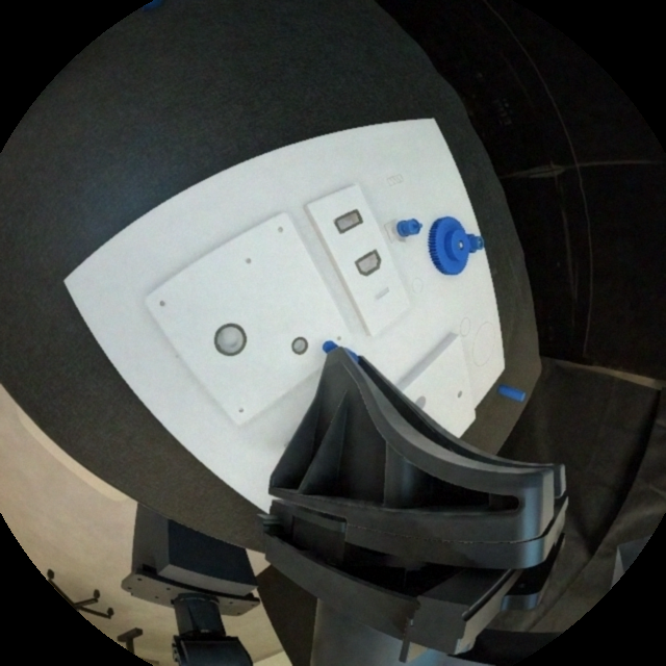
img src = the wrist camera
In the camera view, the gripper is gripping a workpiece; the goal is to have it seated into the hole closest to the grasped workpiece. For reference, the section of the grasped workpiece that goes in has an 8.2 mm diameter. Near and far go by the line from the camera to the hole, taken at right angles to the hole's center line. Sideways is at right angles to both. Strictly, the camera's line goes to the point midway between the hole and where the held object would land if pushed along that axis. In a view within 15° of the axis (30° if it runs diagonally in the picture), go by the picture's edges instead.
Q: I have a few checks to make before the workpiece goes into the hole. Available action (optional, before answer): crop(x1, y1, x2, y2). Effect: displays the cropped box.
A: crop(240, 290, 350, 400)
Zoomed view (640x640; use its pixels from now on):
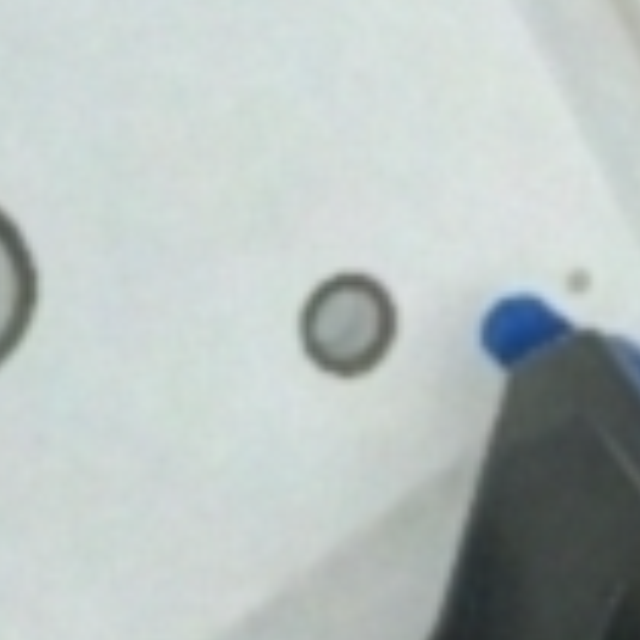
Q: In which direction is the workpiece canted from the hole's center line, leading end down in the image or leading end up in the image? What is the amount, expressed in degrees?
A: Hard to tell from this view: probably between 14° up and 15° down. I'd look again from closer, or from another side.
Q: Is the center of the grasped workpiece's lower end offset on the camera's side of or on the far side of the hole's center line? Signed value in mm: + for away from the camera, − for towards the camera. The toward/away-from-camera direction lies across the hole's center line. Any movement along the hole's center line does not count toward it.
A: 5
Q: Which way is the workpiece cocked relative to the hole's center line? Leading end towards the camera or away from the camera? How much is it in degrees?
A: Hard to tell from this view: somewhere between 15° towards and 18° away. I'd look again from closer, or from another side.
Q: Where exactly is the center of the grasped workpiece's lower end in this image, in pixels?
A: (515,328)
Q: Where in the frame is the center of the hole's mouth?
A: (348,325)
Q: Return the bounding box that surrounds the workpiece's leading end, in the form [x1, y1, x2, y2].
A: [479, 291, 550, 364]
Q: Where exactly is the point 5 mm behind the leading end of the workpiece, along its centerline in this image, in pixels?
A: (533,343)
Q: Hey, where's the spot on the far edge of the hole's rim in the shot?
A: (377,341)
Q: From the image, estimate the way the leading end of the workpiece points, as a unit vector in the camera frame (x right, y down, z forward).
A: [-0.40, -0.28, 0.88]
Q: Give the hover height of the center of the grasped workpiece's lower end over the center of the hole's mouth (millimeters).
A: 26 mm
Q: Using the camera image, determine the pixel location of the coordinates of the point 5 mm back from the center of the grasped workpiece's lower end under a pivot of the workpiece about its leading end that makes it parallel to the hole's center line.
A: (536,338)
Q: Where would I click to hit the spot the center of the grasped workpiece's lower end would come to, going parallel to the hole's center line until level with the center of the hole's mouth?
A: (420,280)
